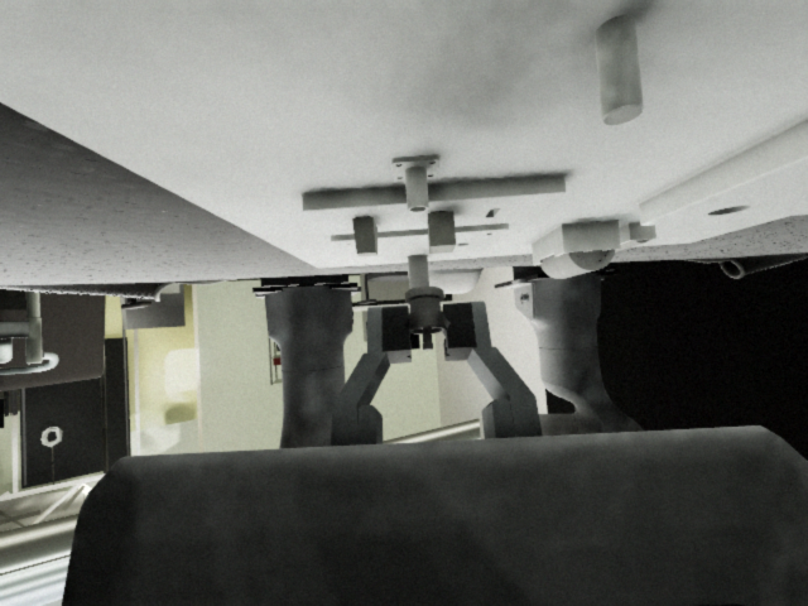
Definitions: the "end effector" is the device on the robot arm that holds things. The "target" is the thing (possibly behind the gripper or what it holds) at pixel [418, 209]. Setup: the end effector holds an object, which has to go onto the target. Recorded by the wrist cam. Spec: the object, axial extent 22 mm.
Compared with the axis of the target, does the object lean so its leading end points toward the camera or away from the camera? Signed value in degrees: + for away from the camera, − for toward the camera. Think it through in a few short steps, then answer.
If it were straight, the object would be seen about 86° from end-on
It's seen about 72° from end-on
Its tail end leans 86 - 72 = 14° toward the camera, so its leading end points away from the camera
=> 14
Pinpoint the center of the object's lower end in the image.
x=424, y=292
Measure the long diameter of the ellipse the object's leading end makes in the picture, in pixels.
39 px
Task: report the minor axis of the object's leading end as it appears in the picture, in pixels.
12 px
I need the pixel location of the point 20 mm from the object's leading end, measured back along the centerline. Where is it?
x=427, y=344
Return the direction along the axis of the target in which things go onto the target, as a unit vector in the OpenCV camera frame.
[-0.06, -1.00, 0.04]
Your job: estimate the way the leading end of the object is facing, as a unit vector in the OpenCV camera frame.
[-0.05, -0.96, 0.29]
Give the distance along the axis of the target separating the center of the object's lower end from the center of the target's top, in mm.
32.0 mm
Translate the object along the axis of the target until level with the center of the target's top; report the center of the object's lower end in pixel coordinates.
x=418, y=209
